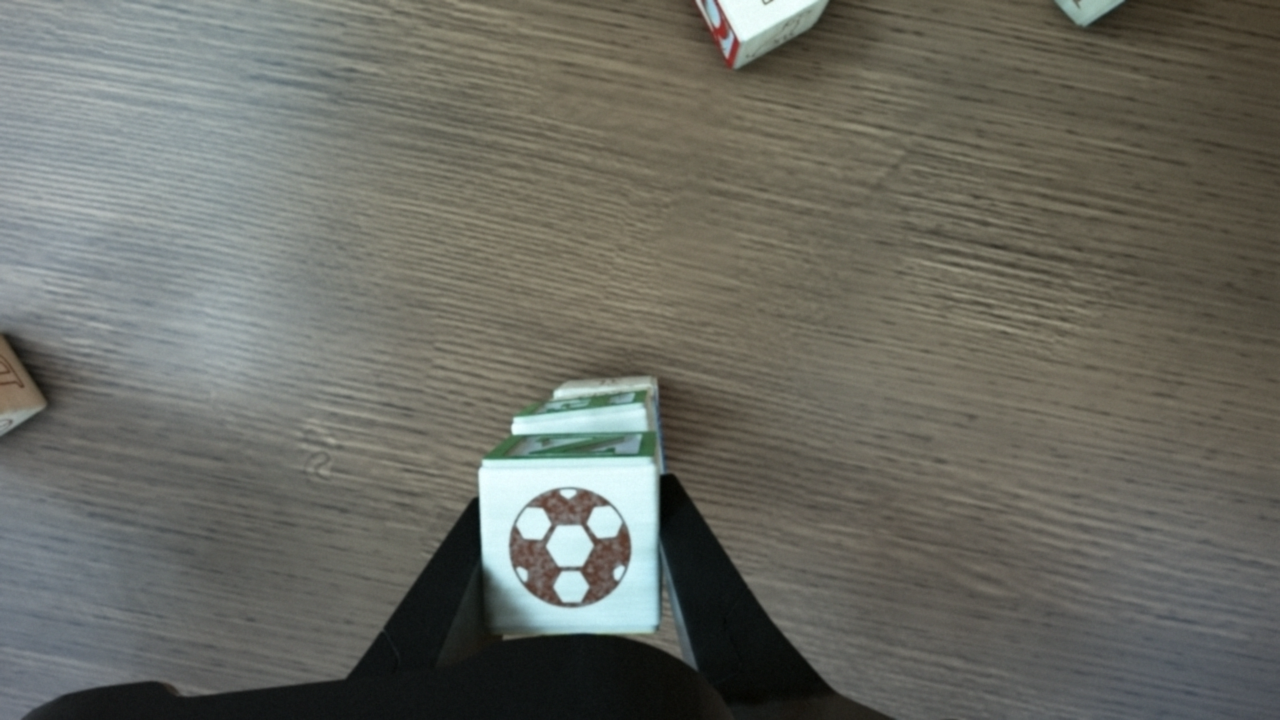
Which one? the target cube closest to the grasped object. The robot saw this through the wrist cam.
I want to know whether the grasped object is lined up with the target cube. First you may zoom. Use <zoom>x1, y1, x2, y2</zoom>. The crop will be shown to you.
<zoom>370, 330, 660, 620</zoom>
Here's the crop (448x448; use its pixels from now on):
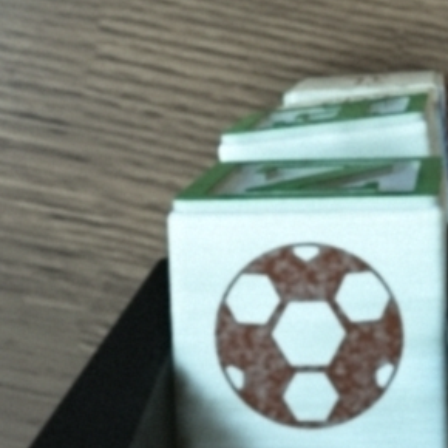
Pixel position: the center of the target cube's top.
x=335, y=228
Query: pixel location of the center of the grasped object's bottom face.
x=335, y=271
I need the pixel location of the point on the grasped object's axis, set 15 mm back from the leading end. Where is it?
x=322, y=301
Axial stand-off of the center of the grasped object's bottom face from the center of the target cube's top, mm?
Hard to tell when looking along the axis: probably 0 to 19 mm. A look from the side would help.
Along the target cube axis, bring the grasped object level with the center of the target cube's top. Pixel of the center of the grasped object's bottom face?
x=343, y=249
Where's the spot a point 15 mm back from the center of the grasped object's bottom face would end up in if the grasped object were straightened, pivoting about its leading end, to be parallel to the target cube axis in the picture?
x=325, y=301
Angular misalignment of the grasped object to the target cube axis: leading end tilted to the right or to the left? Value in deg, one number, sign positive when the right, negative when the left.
1
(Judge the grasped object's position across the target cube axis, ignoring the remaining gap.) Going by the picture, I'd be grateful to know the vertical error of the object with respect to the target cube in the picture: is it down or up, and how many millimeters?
Down, 3 mm
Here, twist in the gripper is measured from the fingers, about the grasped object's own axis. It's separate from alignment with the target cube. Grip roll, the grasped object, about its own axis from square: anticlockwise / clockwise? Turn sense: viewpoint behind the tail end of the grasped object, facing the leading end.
Clockwise
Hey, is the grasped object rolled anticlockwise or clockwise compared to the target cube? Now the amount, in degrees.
Clockwise, 5 degrees
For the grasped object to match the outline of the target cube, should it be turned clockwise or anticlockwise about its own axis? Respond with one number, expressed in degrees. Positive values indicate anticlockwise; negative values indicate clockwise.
5
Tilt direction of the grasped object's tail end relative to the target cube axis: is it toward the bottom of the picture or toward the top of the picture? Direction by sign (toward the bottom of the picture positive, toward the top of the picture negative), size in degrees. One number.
0
